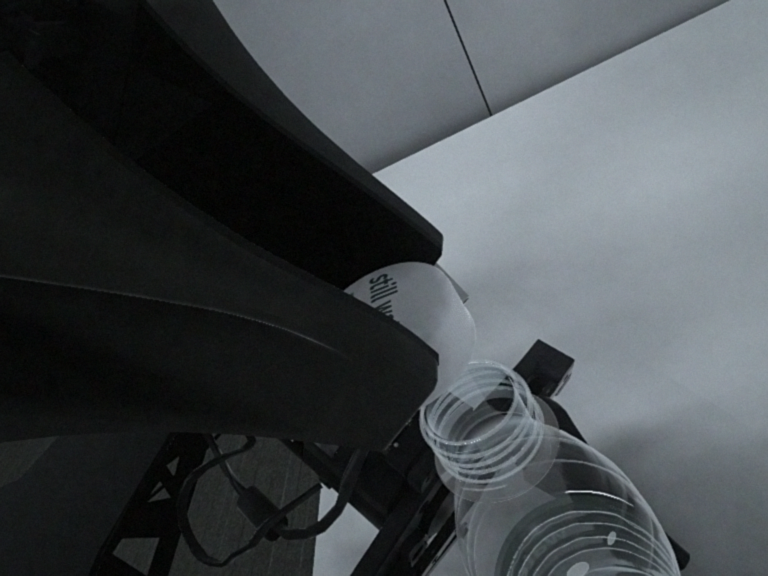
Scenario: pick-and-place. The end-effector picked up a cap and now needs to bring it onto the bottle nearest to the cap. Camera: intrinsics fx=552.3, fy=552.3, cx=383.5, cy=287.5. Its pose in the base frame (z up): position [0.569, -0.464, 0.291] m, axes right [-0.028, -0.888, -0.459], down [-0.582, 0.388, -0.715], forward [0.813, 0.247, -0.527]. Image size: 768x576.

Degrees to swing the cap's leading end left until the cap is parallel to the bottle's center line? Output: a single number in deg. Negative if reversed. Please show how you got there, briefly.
Leading end at (403, 355)
10 mm back along its center line: (380, 321)
If it were straight, that would be at (380, 321)
The difference has a component of 0.4 px left
At about 5.2 px/mm, that's 0.4 / 5.2 = 0.1 mm
Its top leans asin(0.1 / 10) = 1° that way, so its leading end points right
Answer: 1
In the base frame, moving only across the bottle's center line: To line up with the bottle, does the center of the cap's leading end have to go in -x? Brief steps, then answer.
Move right ≈ 6.6 mm, along [0.30, -0.95, 0.00]
Move away from the camera ≈ 5.0 mm, along [0.95, 0.30, 0.00]
x: 6.6 × 0.3 + 5.0 × 0.95 = 6.7 mm
Answer: no
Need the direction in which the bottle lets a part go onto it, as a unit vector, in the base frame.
[0.00, 0.00, -1.00]
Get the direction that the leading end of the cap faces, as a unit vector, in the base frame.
[-0.01, -0.01, -1.00]
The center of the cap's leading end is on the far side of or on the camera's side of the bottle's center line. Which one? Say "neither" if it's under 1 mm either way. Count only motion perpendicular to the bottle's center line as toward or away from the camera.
camera's side
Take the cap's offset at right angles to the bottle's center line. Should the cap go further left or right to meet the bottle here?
right
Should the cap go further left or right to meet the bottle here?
right
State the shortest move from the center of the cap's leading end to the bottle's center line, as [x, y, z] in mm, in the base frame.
[6.7, -4.8, 0.0]
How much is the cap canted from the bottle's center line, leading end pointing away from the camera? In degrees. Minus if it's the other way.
-1
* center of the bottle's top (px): (467, 398)
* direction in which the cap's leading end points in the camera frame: [0.47, 0.72, 0.52]
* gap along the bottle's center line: 25.2 mm
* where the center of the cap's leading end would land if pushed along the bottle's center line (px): (452, 427)
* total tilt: 1 degree
